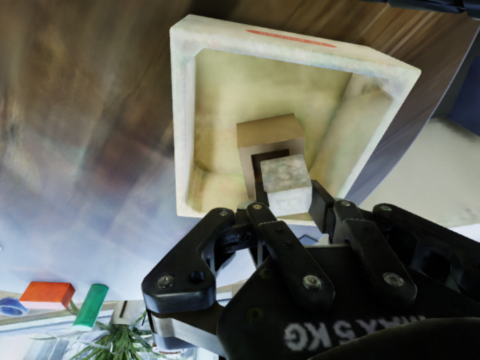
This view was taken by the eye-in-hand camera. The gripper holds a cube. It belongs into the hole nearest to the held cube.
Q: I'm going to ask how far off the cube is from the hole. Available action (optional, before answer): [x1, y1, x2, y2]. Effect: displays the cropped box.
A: [230, 110, 330, 210]
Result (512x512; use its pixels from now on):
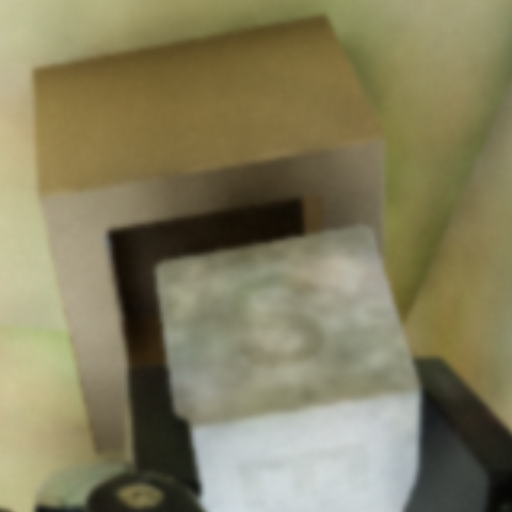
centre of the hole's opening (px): [221, 298]
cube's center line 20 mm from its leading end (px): [291, 418]
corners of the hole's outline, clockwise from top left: [102, 230], [322, 193], [329, 359], [132, 390]
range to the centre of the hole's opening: 18.2 cm
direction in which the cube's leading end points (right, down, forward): [-0.03, -0.75, 0.66]
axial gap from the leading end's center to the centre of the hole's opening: 6.1 mm
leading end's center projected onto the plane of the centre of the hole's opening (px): [262, 288]
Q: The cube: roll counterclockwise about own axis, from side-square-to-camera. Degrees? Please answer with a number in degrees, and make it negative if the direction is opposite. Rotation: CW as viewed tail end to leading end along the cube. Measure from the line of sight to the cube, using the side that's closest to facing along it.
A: -3.6
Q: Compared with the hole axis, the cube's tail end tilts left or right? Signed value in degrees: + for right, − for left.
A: -2.2
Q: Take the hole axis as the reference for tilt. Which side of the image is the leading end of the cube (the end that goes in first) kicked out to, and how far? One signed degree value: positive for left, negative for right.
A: -2.2°
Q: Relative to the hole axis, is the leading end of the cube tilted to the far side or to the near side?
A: near side
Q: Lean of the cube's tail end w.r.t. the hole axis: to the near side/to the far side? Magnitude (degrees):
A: 7.7 degrees to the far side
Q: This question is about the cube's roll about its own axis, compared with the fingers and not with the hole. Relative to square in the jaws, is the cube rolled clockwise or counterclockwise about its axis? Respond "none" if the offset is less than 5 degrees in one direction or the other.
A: counterclockwise
